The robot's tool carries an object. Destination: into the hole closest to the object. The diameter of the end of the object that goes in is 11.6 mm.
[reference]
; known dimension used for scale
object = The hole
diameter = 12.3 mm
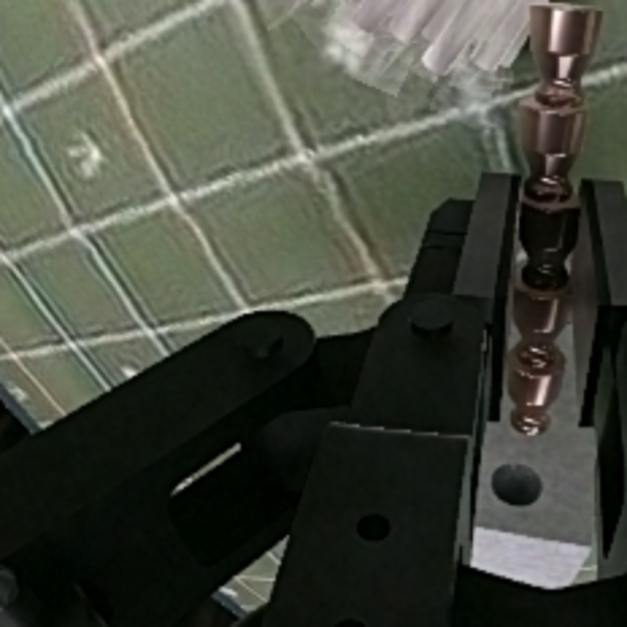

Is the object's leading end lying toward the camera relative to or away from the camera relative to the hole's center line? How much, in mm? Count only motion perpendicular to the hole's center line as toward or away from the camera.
toward, 4.2 mm
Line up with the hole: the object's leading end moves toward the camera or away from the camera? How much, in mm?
away, 4.2 mm
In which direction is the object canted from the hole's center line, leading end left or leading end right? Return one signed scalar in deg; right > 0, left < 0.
+10
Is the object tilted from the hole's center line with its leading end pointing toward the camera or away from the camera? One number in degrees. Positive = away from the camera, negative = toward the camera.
-12
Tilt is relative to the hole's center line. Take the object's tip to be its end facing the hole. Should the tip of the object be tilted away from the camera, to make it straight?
Yes
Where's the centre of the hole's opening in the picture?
(516, 484)
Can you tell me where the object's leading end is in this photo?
(530, 423)
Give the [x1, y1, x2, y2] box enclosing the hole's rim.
[490, 463, 542, 506]
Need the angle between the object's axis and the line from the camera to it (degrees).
52°
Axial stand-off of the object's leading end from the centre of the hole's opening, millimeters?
28.6 mm
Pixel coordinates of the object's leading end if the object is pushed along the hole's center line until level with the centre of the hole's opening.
(506, 496)
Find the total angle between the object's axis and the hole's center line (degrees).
15°
